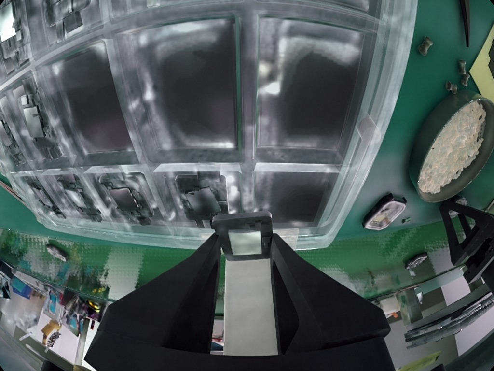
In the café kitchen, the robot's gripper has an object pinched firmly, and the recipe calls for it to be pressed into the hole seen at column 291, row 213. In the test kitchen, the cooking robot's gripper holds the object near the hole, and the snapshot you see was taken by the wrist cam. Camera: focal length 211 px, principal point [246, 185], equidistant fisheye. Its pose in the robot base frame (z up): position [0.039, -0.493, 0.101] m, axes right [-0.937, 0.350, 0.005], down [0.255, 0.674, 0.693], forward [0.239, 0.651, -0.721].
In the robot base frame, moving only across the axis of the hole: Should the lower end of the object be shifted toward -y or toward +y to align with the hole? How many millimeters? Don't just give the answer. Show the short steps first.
Move to the right ≈ 26.4 mm, along [-0.98, 0.22, 0.00]
Move away from the viewer ≈ 2.1 mm, along [0.22, 0.98, 0.00]
y: 26.4 × 0.22 + 2.1 × 0.98 = 7.9 mm
=> 7.9 mm +y

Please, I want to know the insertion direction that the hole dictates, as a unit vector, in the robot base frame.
[0.00, 0.00, -1.00]

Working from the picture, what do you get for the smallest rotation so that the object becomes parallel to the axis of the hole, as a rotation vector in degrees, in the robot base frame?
[-6, 2, 0]

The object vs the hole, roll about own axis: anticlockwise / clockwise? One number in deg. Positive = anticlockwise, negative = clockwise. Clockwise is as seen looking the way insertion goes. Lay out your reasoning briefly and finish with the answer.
Across its leading end, its midline runs from [220, 239] to [273, 234]
Matched to the hole, that would run from [219, 236] to [272, 237]
So it's rolled about 9° anticlockwise
=> +9

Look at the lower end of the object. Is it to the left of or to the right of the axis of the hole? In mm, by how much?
26.4 mm left

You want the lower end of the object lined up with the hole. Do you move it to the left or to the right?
right

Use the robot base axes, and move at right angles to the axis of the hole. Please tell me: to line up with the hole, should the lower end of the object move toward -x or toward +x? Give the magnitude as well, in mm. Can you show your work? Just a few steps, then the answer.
Move to the right ≈ 26.4 mm, along [-0.98, 0.22, 0.00]
Move away from the viewer ≈ 2.1 mm, along [0.22, 0.98, 0.00]
x: 26.4 × -0.98 + 2.1 × 0.22 = -25.4 mm
=> 25.4 mm -x

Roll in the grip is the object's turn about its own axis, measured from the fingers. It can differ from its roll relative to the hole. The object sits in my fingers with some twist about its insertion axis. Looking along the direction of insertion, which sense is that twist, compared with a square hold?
Counterclockwise

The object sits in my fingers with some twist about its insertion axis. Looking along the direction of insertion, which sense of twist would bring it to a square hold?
Clockwise

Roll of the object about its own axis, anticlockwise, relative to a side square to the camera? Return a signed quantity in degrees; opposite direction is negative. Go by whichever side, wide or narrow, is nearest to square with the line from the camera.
+8
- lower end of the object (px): [246, 237]
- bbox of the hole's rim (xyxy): [251, 171, 343, 242]
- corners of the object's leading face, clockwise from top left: [211, 215], [270, 209], [274, 253], [227, 257]
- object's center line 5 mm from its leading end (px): [246, 244]
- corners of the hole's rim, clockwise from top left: [255, 171], [343, 173], [313, 240], [251, 242]
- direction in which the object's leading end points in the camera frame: [0.00, -0.62, 0.79]
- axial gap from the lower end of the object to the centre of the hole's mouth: 14.6 mm
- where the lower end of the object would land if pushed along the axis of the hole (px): [246, 216]
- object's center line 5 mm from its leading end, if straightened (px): [246, 245]
